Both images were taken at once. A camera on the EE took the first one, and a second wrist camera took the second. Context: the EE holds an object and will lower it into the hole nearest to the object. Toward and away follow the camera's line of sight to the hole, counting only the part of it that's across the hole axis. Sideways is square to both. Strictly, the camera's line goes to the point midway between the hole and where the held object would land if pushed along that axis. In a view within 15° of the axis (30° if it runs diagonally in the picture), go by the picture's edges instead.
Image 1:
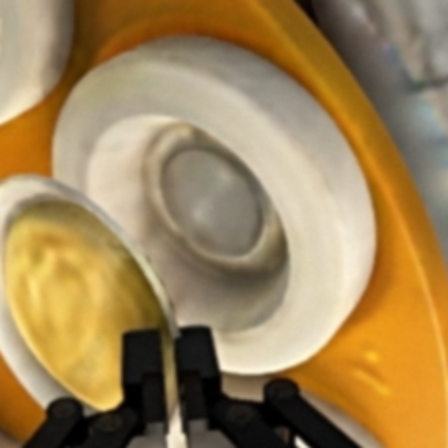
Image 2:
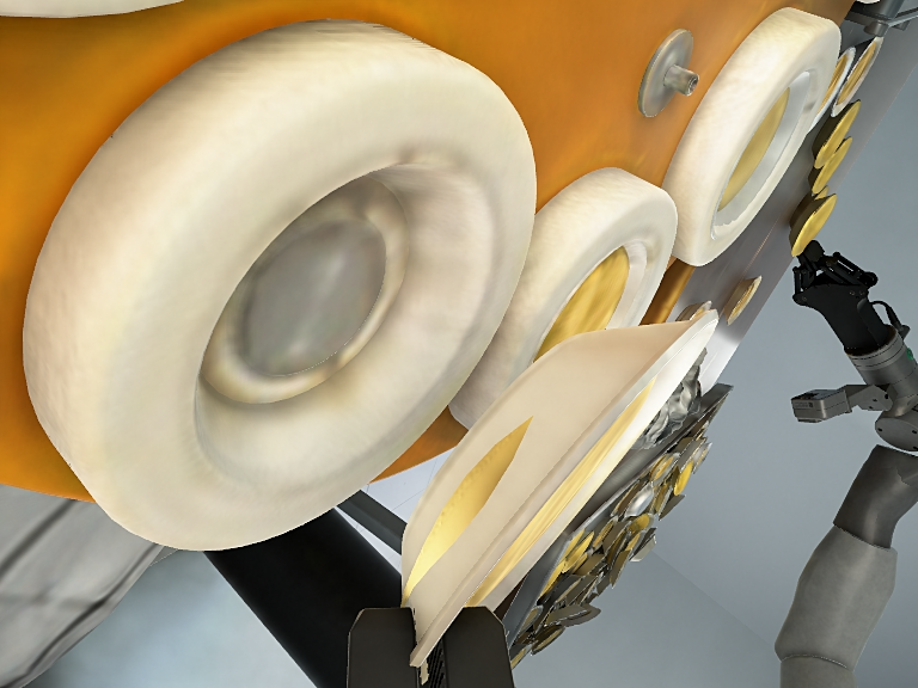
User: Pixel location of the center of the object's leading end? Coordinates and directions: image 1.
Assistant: [104, 295]

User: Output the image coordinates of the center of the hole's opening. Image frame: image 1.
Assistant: [182, 230]

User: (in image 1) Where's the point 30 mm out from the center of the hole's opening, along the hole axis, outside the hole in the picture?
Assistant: [114, 283]

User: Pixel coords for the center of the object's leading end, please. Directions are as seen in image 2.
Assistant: [500, 444]

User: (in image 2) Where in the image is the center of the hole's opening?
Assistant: [364, 336]

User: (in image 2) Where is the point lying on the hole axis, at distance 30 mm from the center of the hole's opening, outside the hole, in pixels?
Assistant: [481, 429]

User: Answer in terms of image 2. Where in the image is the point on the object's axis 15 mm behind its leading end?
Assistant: [570, 504]

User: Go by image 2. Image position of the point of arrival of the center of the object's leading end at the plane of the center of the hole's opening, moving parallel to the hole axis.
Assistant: [363, 334]

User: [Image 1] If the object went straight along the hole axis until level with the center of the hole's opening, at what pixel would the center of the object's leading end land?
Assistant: [184, 233]

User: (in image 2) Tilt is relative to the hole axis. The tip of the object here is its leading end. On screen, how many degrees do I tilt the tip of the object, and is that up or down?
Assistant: 2°, down

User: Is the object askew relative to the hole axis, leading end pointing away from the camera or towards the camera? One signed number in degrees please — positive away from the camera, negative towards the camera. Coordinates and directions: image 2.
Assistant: -6

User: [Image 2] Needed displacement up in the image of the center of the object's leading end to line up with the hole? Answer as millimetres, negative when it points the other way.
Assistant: 0

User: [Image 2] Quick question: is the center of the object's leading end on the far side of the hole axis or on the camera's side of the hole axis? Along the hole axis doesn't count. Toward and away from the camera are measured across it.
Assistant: Camera's side

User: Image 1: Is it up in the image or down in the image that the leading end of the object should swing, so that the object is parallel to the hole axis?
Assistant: Up

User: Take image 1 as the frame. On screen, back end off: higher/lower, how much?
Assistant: Higher, 5°
